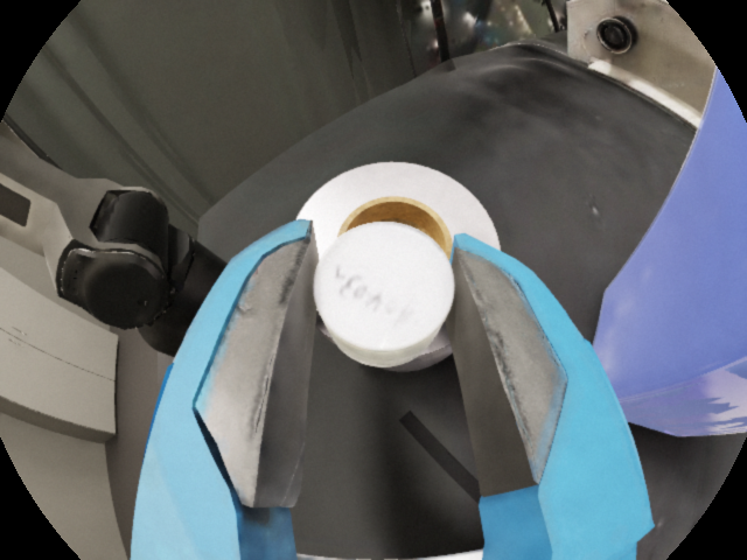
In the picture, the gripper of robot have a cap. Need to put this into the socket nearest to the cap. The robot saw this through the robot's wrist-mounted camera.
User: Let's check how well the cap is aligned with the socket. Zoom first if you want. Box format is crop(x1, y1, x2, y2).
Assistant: crop(210, 190, 580, 560)
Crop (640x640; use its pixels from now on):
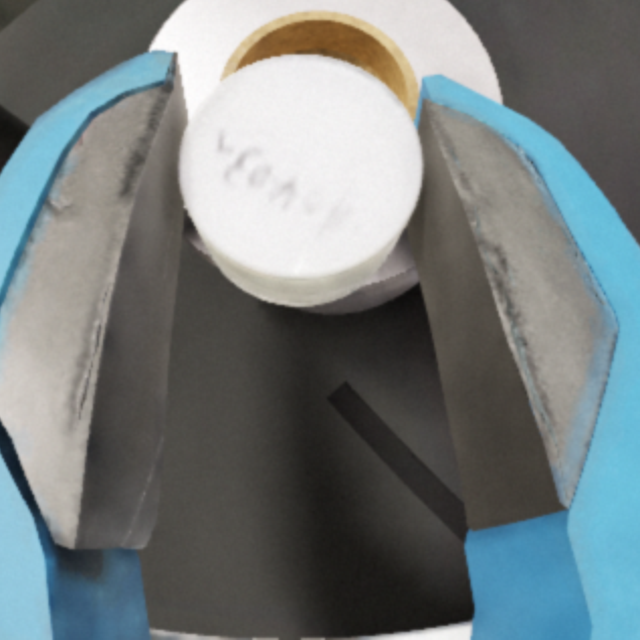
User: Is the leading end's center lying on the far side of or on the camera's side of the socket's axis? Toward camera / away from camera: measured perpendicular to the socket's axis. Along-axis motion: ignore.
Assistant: Camera's side
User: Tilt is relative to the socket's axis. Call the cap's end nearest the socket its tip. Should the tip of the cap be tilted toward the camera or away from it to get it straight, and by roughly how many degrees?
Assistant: Away from the camera, 6°
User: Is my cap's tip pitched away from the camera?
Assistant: No.
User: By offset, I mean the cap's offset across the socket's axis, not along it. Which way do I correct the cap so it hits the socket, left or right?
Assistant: right
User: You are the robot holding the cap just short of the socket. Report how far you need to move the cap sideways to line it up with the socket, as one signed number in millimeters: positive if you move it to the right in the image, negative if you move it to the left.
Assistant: +3.5 mm
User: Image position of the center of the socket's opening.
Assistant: (318, 94)
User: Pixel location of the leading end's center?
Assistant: (300, 203)
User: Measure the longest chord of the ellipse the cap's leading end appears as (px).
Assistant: 202
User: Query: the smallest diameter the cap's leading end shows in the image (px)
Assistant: 191
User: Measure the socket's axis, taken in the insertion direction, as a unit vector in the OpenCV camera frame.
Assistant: [0.05, 0.32, 0.95]
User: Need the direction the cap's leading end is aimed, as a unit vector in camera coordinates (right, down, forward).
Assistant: [0.03, 0.42, 0.91]
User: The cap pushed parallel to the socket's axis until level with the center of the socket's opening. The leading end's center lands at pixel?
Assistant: (300, 210)
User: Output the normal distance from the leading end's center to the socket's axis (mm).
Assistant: 27.2
